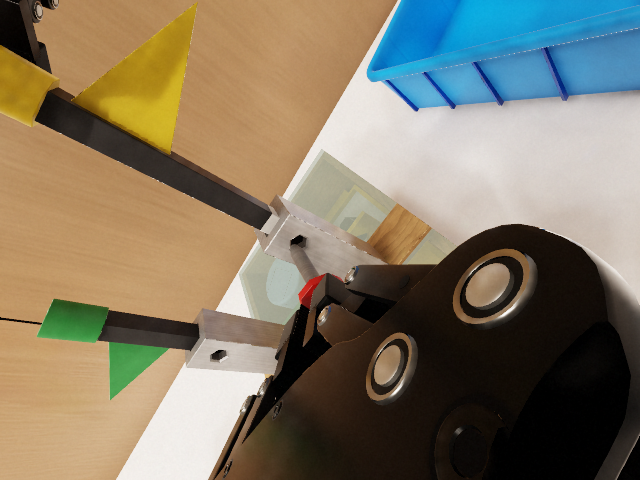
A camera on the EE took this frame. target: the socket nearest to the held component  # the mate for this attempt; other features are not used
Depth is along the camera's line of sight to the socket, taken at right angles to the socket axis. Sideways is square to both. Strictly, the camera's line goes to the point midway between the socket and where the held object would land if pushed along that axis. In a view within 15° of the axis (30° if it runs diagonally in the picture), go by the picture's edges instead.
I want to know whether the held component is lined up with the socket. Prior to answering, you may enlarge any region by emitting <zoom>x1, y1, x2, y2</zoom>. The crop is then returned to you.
<zoom>250, 220, 350, 320</zoom>
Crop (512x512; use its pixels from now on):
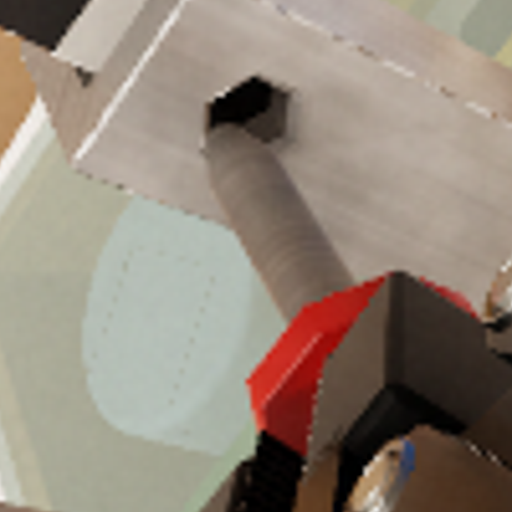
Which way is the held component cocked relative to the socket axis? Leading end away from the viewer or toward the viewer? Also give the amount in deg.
3.5° toward
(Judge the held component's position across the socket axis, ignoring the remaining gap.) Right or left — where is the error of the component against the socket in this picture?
Left
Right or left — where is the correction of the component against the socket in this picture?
Right
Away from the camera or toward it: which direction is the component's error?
Toward the camera.
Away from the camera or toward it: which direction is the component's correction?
Away from the camera.
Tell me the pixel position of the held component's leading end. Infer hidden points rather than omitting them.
(222, 138)
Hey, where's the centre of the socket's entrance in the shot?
(251, 122)
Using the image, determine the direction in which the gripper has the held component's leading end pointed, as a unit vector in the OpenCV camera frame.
[-0.41, -0.56, 0.72]
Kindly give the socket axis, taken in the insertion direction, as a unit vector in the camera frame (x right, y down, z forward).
[-0.39, -0.52, 0.76]
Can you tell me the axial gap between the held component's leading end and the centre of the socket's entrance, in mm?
1.9
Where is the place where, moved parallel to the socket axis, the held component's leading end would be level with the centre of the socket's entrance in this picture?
(215, 126)
